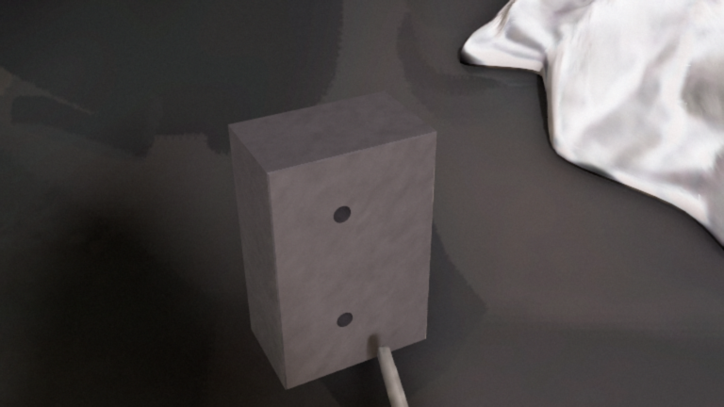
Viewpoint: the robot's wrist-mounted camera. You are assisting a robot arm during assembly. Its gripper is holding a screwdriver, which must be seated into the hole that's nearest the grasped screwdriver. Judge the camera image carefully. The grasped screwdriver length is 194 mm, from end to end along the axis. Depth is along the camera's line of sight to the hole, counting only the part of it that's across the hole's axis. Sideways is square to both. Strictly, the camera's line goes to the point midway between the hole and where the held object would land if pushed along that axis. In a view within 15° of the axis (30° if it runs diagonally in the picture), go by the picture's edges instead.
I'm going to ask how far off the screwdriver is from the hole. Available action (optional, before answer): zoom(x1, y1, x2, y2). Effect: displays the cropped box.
zoom(310, 287, 430, 407)
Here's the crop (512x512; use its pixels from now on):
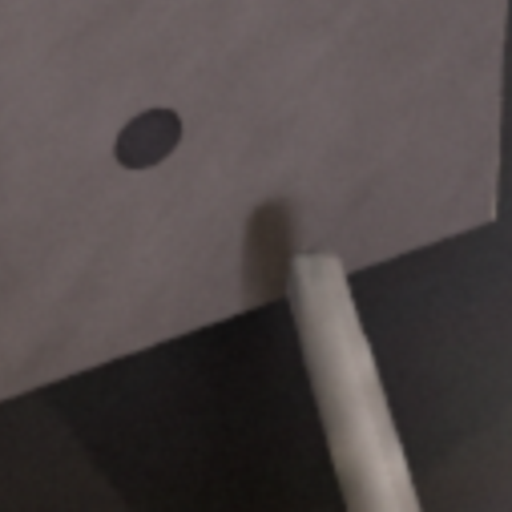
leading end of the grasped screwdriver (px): (308, 261)
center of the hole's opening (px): (148, 138)
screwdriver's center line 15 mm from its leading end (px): (354, 410)
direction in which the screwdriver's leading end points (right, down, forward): [-0.18, -0.51, 0.84]
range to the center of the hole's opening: 24.5 cm
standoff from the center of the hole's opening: 1.8 cm
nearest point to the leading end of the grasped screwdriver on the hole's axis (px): (258, 289)
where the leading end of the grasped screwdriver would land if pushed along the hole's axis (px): (195, 113)

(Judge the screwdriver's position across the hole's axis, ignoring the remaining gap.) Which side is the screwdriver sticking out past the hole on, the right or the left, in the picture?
right

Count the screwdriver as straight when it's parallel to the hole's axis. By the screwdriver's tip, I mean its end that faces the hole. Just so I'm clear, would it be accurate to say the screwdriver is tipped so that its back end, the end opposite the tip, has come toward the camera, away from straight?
Yes

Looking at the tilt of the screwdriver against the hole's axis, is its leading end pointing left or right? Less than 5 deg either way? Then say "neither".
right

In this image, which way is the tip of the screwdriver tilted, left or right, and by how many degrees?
Right, 14 degrees
